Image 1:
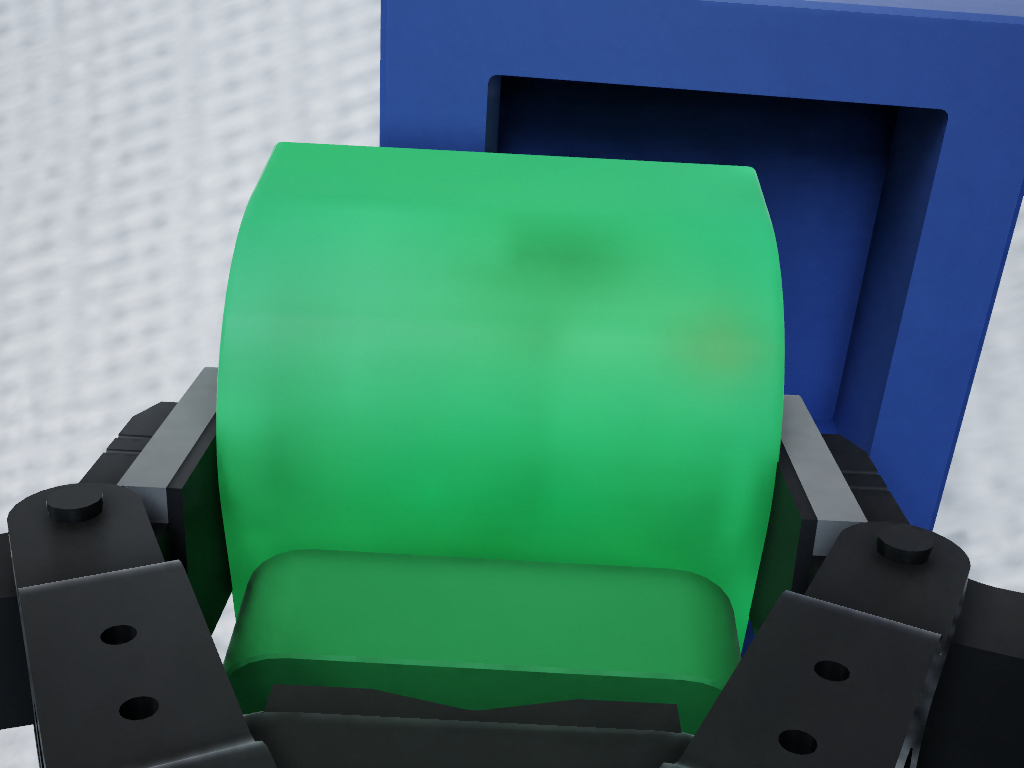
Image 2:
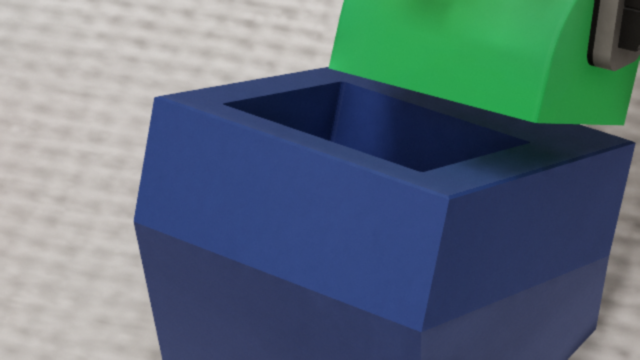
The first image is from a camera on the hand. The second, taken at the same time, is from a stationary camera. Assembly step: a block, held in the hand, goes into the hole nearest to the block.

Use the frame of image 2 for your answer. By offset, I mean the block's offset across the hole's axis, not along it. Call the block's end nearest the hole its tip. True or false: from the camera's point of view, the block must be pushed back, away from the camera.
True
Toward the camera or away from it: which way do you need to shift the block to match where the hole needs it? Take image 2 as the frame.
Away
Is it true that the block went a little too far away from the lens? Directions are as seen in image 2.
No
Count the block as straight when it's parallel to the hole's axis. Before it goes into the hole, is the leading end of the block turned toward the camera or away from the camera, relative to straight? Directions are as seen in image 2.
toward
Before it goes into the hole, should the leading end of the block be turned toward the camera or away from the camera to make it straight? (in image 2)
away
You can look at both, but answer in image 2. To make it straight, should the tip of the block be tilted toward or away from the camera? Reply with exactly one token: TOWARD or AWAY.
AWAY
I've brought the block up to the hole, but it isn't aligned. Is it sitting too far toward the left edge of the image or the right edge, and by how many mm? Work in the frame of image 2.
The right edge, 25.4 mm
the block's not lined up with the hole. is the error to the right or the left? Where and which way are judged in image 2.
to the right
